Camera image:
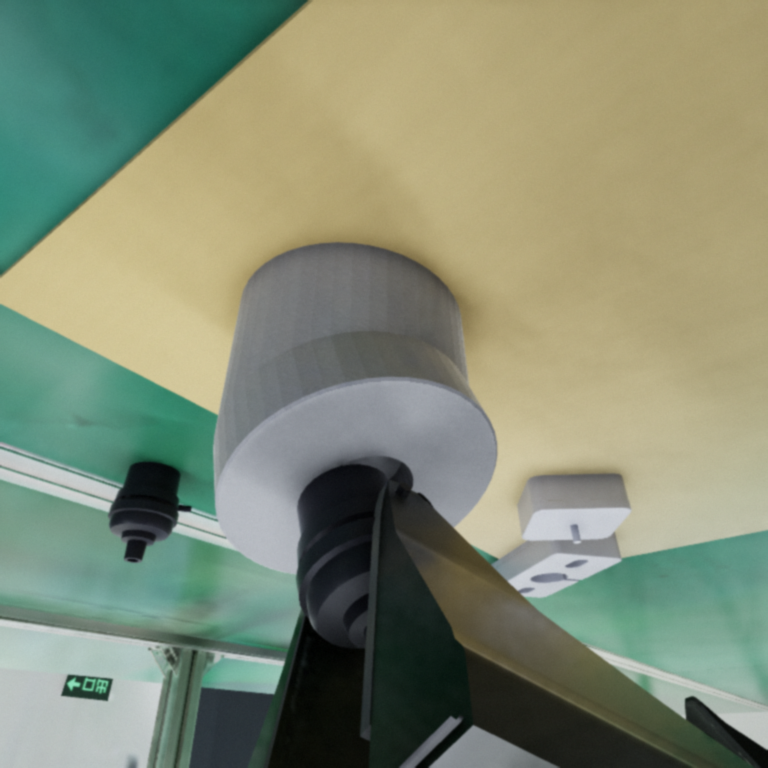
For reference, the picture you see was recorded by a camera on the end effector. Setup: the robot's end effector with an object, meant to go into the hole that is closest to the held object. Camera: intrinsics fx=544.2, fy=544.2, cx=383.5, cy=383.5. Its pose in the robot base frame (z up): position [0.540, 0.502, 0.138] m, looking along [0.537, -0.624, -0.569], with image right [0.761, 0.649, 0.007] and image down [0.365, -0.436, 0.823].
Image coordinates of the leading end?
(346, 502)

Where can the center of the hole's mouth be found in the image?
(364, 492)

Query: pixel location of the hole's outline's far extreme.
(372, 521)

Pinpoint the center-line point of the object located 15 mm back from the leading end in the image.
(358, 542)

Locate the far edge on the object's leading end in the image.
(356, 534)

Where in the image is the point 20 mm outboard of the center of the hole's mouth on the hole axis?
(381, 548)

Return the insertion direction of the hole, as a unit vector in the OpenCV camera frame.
[-0.26, -0.61, 0.75]

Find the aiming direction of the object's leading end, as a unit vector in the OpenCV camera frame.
[-0.27, -0.52, 0.81]

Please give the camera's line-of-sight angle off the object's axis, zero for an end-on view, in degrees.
46 degrees

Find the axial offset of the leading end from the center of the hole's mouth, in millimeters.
3.5 mm

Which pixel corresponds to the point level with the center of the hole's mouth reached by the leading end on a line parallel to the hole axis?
(343, 493)

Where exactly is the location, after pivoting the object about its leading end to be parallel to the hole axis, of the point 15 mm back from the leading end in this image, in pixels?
(357, 546)

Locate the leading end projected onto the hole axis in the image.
(367, 501)

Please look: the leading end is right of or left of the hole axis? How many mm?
Left, 6.0 mm

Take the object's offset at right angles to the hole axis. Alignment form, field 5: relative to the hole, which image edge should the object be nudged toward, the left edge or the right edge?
Right edge

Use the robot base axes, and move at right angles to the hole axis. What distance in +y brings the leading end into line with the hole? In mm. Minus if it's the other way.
+2.6

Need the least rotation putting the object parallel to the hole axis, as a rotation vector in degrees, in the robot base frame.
[5, 3, -1]

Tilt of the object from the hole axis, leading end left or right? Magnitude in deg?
Left, 2 degrees

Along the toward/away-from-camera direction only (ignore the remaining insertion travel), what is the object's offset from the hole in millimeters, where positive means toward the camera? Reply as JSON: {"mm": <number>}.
{"mm": 2.3}

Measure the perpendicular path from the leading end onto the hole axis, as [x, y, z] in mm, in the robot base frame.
[5.8, 2.6, -1.1]

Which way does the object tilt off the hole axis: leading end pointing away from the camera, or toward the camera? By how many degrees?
Away, 6 degrees

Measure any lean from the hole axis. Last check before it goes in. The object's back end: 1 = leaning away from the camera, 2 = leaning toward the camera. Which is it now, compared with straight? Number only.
2
